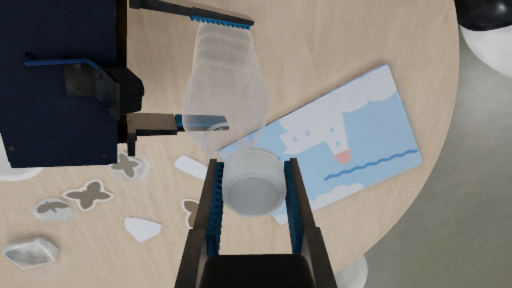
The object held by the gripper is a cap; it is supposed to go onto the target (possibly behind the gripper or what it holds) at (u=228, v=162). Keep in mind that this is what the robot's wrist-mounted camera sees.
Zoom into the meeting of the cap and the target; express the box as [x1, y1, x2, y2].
[170, 80, 350, 260]
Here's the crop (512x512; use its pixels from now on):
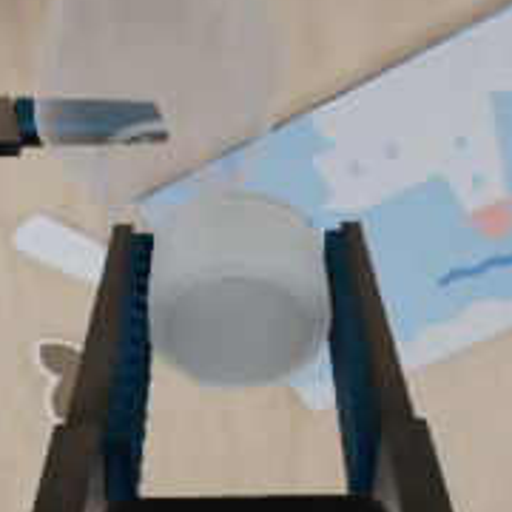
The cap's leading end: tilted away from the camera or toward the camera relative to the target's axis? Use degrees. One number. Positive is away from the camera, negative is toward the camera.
2
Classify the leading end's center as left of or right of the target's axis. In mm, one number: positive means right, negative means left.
14
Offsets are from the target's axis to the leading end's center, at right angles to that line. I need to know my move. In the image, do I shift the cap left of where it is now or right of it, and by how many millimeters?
Left of it, 14 mm
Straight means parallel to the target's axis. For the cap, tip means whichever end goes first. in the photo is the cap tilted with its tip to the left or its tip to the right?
right
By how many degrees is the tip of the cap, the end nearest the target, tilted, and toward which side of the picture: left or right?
5° to the right
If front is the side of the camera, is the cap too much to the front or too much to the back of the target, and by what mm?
Too much to the front, 4 mm.
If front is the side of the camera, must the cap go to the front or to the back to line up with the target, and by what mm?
To the back, 4 mm.
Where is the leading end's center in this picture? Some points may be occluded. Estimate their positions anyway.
[237, 253]
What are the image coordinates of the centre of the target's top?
[165, 234]
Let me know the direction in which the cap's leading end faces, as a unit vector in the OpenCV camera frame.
[-0.01, -0.56, 0.83]
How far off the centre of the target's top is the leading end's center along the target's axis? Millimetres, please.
13 mm
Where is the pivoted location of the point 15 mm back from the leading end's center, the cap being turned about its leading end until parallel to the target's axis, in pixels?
[245, 307]
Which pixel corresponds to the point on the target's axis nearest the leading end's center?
[166, 275]
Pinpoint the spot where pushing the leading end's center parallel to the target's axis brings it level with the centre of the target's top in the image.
[231, 213]
